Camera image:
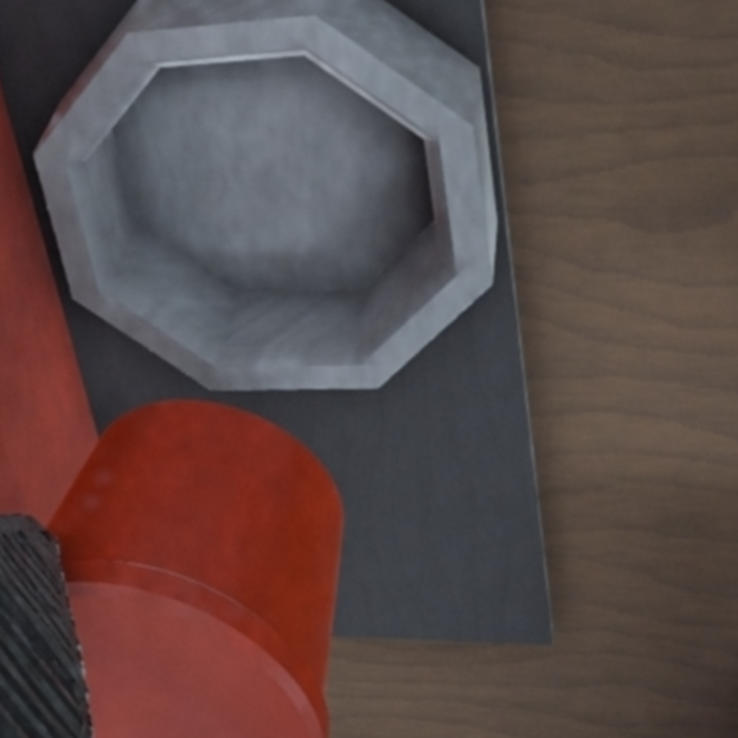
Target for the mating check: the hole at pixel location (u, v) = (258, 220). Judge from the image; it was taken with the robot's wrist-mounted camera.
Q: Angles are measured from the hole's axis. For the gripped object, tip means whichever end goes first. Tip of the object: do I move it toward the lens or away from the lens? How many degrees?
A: Away from the lens, 3°
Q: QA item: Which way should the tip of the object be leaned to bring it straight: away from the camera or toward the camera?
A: The tip should be leaned 3° away from the camera.
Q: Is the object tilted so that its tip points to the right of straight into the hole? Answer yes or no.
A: yes
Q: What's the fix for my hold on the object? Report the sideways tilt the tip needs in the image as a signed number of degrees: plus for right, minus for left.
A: -3°
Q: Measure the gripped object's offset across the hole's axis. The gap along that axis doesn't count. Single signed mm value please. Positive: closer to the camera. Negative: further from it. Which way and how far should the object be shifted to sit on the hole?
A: 29.5
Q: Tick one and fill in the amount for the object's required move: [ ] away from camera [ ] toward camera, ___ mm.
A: Toward camera, 29.5 mm
